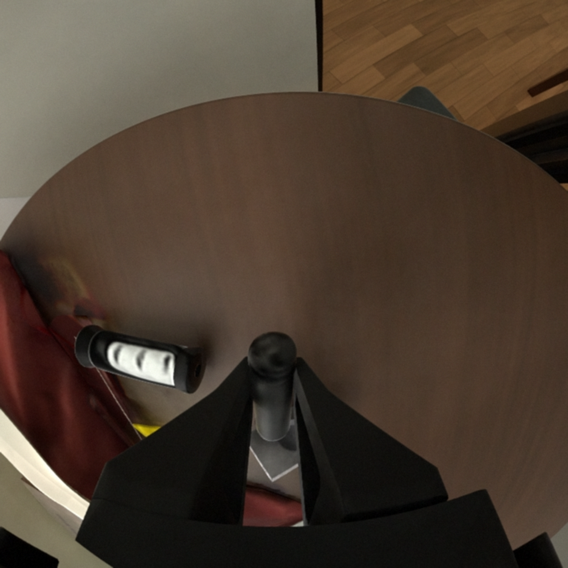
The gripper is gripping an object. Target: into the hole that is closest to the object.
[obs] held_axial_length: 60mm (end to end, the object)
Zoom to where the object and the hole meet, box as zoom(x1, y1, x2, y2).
zoom(200, 350, 320, 470)
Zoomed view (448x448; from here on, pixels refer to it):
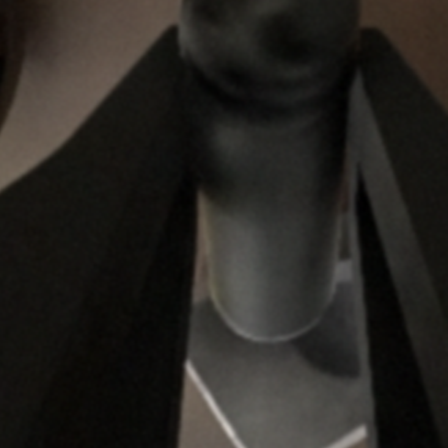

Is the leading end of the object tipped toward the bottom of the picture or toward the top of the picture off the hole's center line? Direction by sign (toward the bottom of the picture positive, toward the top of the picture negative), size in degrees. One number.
15

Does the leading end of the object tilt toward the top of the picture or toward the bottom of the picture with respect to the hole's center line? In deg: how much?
down, 15°

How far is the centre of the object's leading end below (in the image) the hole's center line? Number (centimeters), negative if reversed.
-0.18

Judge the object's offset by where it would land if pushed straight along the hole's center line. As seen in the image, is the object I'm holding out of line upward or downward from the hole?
upward
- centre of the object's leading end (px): x=271, y=299
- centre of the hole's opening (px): x=352, y=317
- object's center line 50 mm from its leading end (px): x=265, y=52
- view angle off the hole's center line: 13°
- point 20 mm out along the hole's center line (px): x=360, y=281
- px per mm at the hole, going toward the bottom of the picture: 6.9
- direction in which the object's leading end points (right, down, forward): [-0.02, 0.85, 0.52]

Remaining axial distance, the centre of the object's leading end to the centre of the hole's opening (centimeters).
Can't tell exactly when looking along the axis: roughly 0.00 to 1.00 cm. A side view would help.
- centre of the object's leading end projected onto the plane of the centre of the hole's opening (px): x=272, y=305
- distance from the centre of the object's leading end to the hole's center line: 1.09 cm
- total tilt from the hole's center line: 15°
